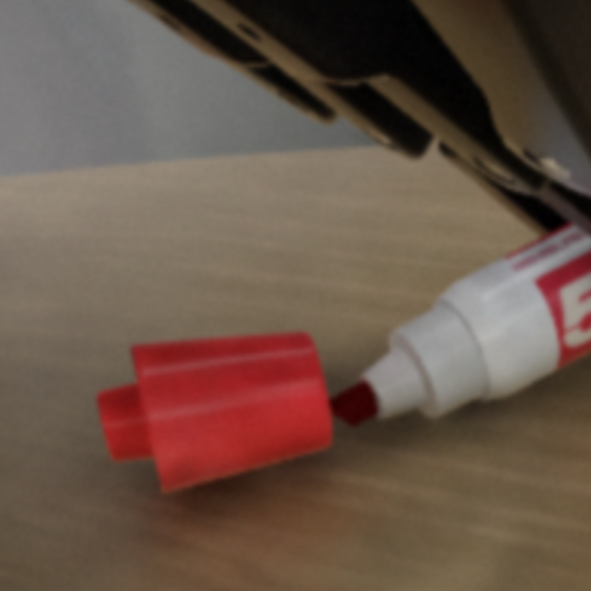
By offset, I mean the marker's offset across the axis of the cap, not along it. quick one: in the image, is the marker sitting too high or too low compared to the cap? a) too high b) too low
b
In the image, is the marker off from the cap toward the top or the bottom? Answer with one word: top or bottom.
bottom
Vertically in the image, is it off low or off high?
Low
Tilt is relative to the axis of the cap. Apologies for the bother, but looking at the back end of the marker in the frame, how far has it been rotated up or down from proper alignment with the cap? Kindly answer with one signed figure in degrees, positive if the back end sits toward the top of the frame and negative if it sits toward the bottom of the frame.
+16°
